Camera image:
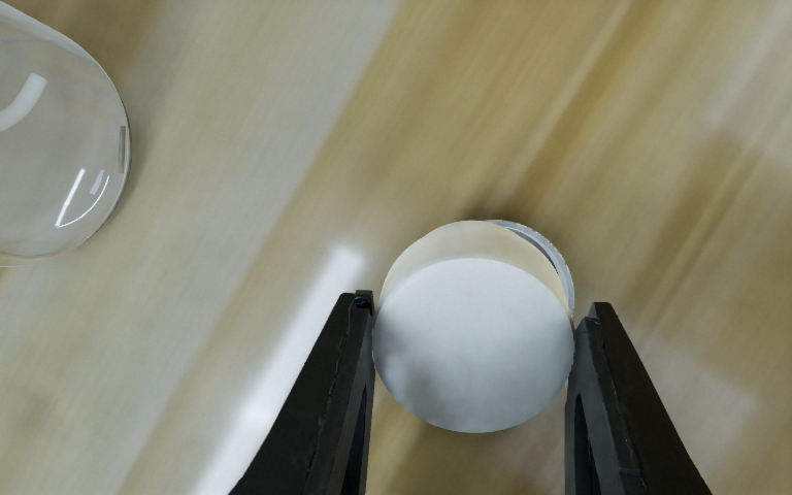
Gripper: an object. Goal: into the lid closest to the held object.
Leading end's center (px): [471, 289]
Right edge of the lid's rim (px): [568, 299]
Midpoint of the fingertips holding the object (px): [472, 320]
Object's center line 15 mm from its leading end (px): [471, 325]
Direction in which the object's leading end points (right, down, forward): [0.11, -0.37, 0.92]
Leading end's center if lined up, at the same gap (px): [497, 304]

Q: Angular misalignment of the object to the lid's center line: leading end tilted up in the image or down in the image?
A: Up

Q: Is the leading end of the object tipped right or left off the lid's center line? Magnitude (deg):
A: 1° right

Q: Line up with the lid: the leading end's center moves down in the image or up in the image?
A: Down

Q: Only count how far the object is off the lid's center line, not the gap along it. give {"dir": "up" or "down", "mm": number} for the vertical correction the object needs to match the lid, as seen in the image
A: {"dir": "down", "mm": 2.9}
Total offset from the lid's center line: 5.9 mm
